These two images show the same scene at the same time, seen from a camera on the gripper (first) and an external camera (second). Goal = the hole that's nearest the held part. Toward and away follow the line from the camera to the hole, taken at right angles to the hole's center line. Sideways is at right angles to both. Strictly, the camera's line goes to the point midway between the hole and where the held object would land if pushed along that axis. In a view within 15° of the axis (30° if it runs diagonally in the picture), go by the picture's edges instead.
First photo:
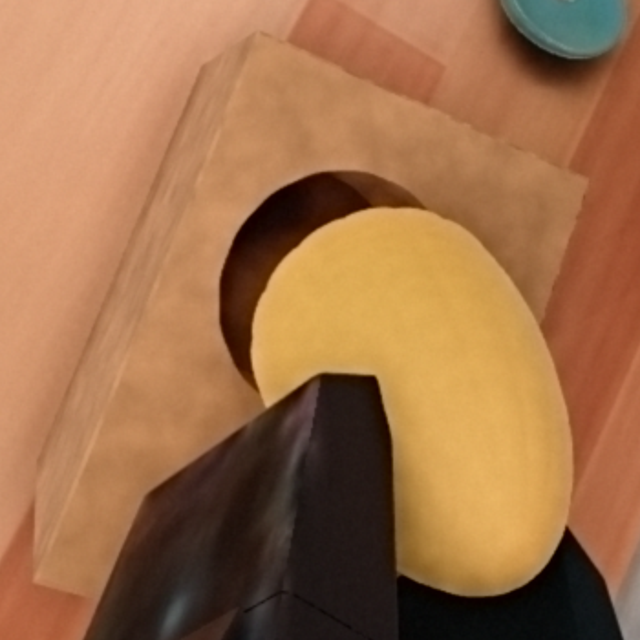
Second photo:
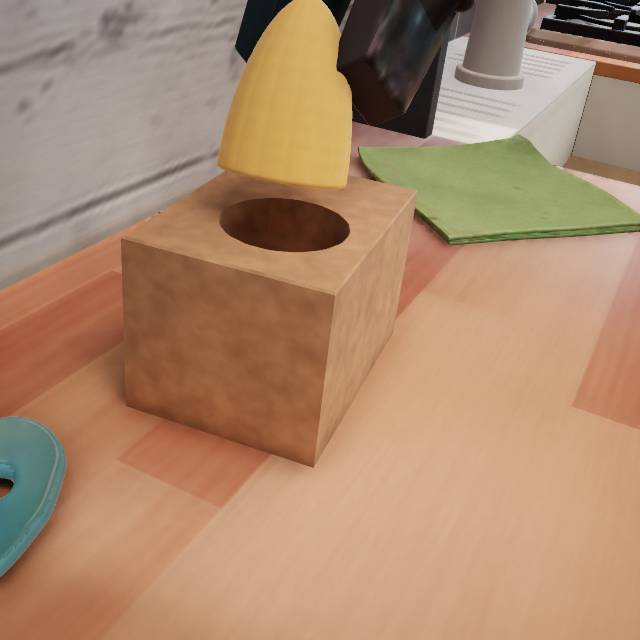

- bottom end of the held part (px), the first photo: (383, 333)
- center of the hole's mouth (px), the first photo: (342, 295)
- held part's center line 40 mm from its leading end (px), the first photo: (504, 538)
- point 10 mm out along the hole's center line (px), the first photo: (366, 306)
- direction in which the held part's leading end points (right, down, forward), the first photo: [-0.22, -0.21, 0.95]
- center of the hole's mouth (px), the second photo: (285, 223)
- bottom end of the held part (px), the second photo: (281, 177)
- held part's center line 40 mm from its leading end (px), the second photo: (307, 8)
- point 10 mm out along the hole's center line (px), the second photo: (288, 186)
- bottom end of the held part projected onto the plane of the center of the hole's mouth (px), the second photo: (278, 217)
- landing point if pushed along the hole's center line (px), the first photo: (355, 319)
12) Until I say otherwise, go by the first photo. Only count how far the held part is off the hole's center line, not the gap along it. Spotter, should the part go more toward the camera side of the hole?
Yes
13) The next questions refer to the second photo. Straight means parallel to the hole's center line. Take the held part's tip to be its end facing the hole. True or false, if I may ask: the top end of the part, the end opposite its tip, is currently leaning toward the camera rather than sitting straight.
False
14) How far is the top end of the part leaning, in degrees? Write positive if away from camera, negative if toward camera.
+15°
